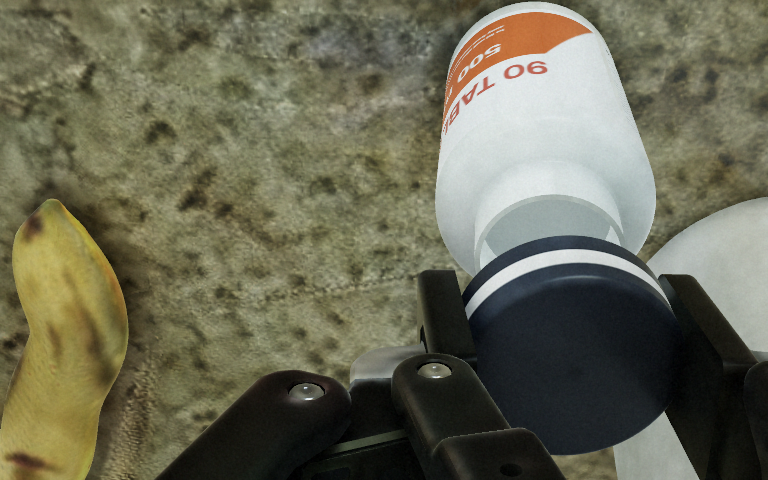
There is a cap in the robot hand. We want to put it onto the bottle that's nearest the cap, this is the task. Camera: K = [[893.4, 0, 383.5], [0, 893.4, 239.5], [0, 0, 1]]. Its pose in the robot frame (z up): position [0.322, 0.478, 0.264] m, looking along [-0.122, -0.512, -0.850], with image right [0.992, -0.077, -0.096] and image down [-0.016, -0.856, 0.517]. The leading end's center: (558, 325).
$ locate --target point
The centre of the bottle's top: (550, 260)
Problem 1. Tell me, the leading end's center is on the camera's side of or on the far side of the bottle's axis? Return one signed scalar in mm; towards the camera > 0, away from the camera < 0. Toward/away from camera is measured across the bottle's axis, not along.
0.1

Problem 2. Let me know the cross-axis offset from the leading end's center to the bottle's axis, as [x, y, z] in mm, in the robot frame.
[-0.1, -0.1, 0.0]
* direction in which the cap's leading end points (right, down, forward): [0.00, -0.50, 0.87]

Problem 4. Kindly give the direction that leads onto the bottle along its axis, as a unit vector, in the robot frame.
[0.00, 0.00, -1.00]
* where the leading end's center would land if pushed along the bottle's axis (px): (551, 260)
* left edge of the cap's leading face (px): (453, 341)

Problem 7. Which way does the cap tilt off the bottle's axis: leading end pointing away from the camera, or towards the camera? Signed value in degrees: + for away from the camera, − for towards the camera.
0
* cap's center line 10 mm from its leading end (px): (568, 358)

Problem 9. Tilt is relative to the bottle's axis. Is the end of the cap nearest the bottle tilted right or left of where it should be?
left

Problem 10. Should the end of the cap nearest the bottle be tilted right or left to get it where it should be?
right
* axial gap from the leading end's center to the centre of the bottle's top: 22.9 mm

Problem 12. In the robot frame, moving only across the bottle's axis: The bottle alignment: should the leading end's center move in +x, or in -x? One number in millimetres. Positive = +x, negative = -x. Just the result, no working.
-0.1
